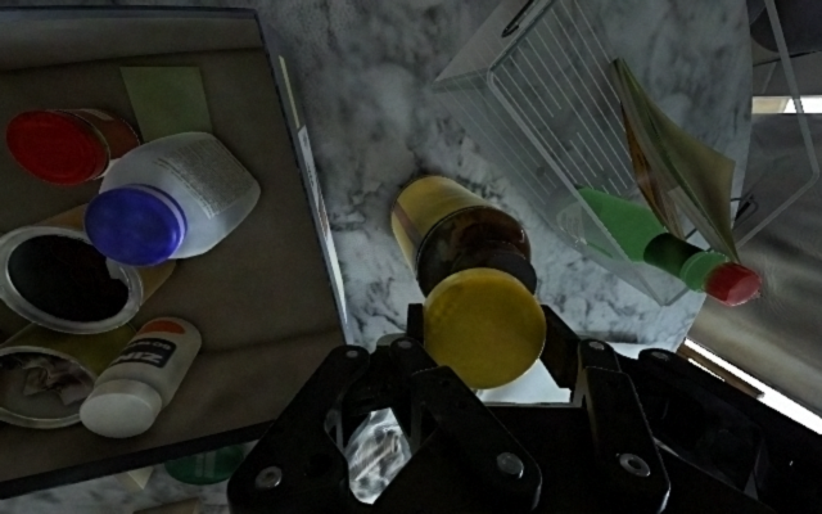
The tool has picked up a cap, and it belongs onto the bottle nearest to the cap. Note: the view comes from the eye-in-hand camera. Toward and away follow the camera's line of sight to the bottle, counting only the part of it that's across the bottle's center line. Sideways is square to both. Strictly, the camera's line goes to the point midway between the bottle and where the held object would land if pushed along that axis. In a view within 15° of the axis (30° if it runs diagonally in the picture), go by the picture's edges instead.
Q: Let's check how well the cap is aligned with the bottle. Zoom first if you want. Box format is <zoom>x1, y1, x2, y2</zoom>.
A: <zoom>310, 160, 630, 480</zoom>
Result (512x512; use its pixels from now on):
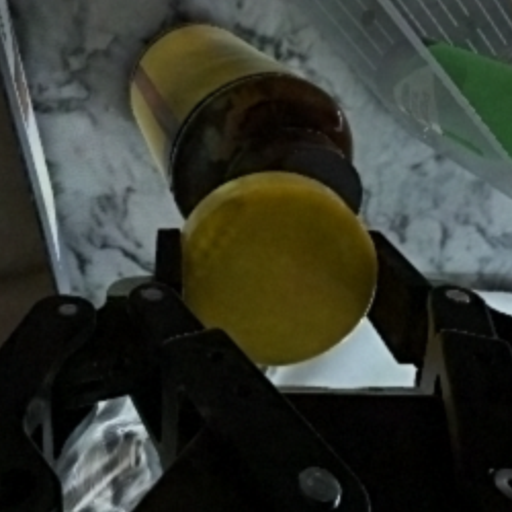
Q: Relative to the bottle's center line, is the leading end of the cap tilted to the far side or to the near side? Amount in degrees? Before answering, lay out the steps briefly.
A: Leading end at [267, 259]
10 mm back along its center line: [273, 275]
If it were straight, that would be at [281, 279]
The difference has a component of 6.6 px to the near side
At about 2.61 px/mm, that's 6.6 / 2.61 = 2.5 mm
Its rear end leans asin(2.5 / 10) = 14° that way, so its leading end points to the far side
Final answer: Far side, 14 deg
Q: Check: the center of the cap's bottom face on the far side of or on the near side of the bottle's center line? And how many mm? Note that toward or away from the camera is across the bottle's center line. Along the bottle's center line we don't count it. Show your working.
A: Leading end at [267, 259], bottle at [301, 211]
Gap along the axis ≈ 30.5 mm
Pushed straight on, it lands at [234, 208]
Its miss has a component of 41.7 px to the near side
Scale that way ≈ 2.2 px/mm
Offset = 41.7 / 2.2 = 19.0 mm
Final answer: Near side, 19.0 mm
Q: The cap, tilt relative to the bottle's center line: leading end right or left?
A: Right
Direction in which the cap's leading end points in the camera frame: [0.03, -0.28, 0.96]
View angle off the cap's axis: 29 deg
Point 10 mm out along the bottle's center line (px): [314, 225]
